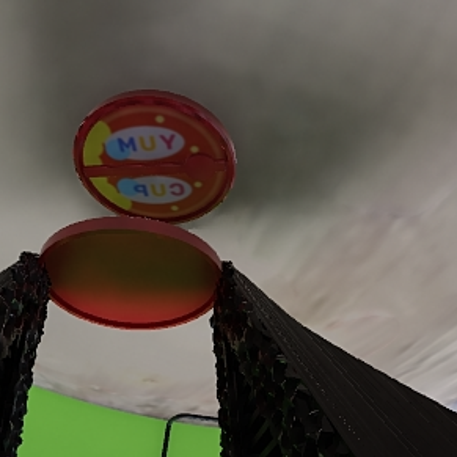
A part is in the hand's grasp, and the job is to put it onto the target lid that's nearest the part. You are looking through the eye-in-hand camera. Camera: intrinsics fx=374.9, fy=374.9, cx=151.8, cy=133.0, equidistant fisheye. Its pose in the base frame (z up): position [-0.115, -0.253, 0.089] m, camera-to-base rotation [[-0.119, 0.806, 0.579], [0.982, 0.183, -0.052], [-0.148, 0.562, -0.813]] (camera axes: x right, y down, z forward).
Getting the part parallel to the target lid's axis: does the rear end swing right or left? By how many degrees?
Left, 6°
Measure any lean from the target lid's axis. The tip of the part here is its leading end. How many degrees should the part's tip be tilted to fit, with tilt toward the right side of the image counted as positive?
6°
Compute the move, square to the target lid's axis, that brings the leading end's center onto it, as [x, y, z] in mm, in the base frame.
[-13.9, -0.1, 0.0]
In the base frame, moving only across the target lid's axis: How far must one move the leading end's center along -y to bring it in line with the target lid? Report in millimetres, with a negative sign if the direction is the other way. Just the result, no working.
0
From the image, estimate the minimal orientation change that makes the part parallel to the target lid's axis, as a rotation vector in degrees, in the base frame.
[6, 1, 0]
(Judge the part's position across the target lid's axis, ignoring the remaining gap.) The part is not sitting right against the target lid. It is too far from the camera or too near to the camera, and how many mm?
Too far from the camera, by 14 mm.
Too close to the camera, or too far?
Too far.
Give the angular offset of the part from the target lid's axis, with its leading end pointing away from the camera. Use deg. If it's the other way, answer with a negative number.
1
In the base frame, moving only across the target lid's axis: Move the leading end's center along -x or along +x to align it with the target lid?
-x
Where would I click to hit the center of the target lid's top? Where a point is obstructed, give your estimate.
[151, 170]
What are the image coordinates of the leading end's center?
[130, 276]
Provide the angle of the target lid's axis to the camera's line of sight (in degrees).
41°
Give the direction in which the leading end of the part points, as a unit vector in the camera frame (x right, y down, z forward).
[0.04, -0.56, 0.83]
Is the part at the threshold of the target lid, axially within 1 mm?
No
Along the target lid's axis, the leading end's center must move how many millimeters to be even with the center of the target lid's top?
29 mm
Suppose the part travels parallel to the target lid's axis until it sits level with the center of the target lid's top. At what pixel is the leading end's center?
[147, 202]
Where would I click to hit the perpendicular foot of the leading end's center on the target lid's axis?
[134, 246]
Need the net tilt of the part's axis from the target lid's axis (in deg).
6°
